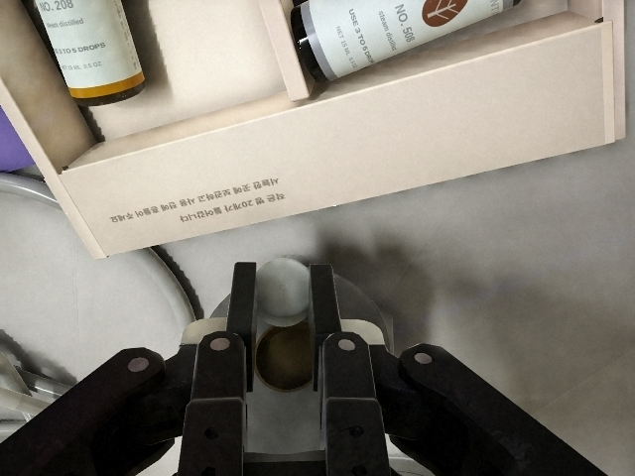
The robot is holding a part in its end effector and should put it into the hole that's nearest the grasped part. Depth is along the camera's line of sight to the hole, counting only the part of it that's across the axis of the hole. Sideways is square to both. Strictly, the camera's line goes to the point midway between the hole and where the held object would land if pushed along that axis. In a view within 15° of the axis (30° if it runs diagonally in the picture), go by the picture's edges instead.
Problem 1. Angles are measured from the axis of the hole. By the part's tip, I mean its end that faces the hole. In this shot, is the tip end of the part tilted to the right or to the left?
It's tilted to the left.
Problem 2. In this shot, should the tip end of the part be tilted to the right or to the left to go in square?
It should be tilted to the right.
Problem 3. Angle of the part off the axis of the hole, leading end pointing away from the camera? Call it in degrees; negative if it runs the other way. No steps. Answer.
+11
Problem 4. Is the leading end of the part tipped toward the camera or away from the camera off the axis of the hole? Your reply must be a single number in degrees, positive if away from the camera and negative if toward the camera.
+11
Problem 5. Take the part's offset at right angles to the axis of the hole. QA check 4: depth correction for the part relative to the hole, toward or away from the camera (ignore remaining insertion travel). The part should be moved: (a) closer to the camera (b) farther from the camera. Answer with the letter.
a
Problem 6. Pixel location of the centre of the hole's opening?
(289, 354)
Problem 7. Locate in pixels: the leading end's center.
(283, 296)
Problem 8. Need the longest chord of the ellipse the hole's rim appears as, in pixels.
70 px
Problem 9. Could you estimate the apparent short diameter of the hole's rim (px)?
64 px
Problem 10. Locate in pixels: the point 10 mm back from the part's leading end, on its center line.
(283, 286)
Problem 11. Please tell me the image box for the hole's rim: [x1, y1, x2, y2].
[255, 322, 323, 389]
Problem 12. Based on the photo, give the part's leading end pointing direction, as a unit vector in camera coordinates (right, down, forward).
[-0.07, 0.44, 0.89]
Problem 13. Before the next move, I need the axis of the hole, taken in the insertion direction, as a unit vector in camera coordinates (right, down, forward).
[0.17, 0.51, 0.84]
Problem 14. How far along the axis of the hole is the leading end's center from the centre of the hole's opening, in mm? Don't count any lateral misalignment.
13.8 mm
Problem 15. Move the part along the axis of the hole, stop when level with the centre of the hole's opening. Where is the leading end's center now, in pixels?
(291, 312)
